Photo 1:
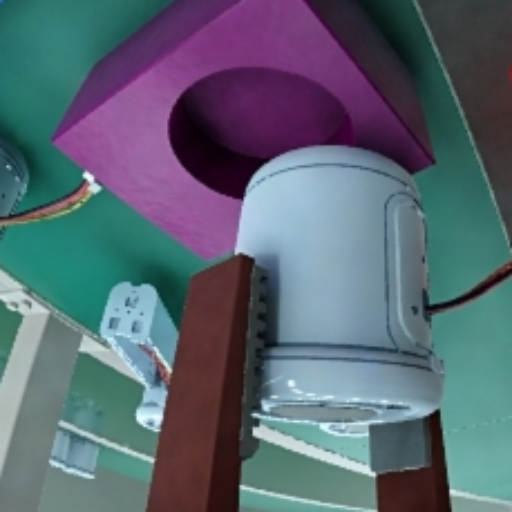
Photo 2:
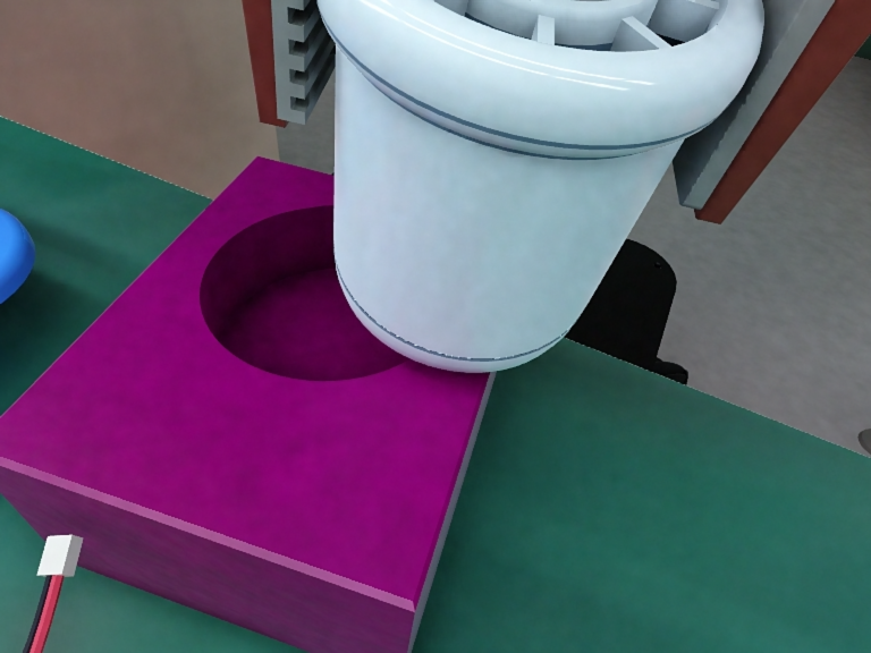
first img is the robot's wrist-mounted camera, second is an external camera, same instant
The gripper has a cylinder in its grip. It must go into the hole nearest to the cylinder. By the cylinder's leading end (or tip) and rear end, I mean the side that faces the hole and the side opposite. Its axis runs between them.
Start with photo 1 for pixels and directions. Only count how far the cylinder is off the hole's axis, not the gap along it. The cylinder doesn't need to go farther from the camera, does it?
No, it doesn't.
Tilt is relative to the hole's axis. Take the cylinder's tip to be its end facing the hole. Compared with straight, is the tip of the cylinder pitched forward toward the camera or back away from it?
The tip is pitched forward toward the camera.
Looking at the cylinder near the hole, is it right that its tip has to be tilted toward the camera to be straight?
No
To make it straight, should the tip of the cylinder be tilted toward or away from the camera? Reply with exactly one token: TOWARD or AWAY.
AWAY
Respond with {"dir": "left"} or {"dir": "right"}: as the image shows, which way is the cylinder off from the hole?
{"dir": "right"}
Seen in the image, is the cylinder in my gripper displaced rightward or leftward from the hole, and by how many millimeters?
Rightward, 21.4 mm
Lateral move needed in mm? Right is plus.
-21.4 mm
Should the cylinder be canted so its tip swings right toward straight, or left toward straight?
Left
